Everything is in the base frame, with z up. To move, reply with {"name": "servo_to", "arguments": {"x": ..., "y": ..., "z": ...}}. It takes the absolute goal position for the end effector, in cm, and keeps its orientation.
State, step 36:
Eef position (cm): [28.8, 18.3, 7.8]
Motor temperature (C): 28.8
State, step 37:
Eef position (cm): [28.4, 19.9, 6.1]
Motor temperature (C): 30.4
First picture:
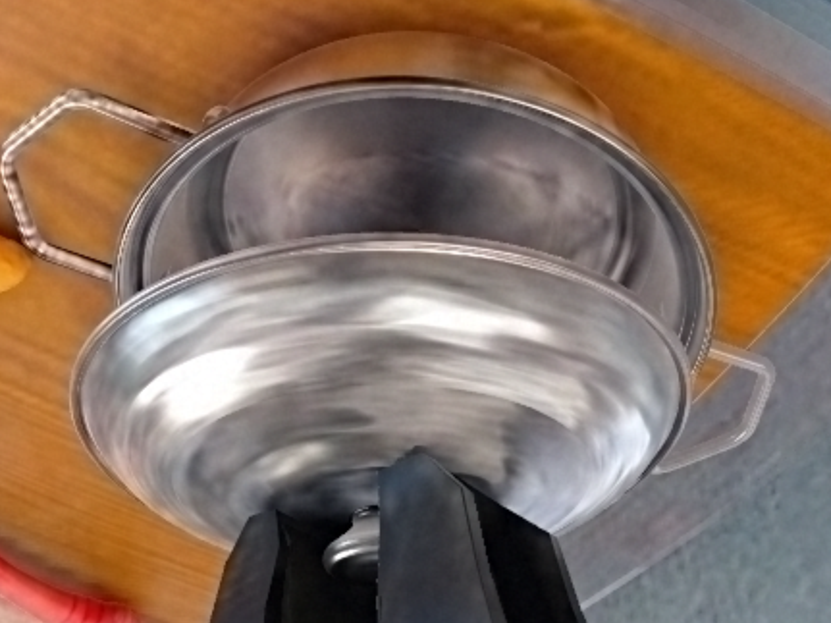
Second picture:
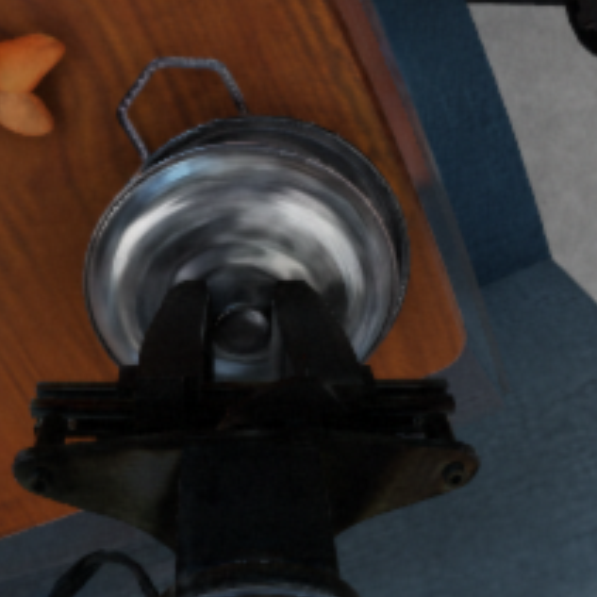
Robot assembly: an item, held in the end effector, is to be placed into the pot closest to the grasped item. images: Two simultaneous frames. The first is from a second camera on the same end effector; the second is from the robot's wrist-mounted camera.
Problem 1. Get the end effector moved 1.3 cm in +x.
{"name": "servo_to", "arguments": {"x": 29.7, "y": 19.9, "z": 6.1}}
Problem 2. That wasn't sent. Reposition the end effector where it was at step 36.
{"name": "servo_to", "arguments": {"x": 28.8, "y": 18.3, "z": 7.8}}
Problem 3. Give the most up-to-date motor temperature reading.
30.4 C
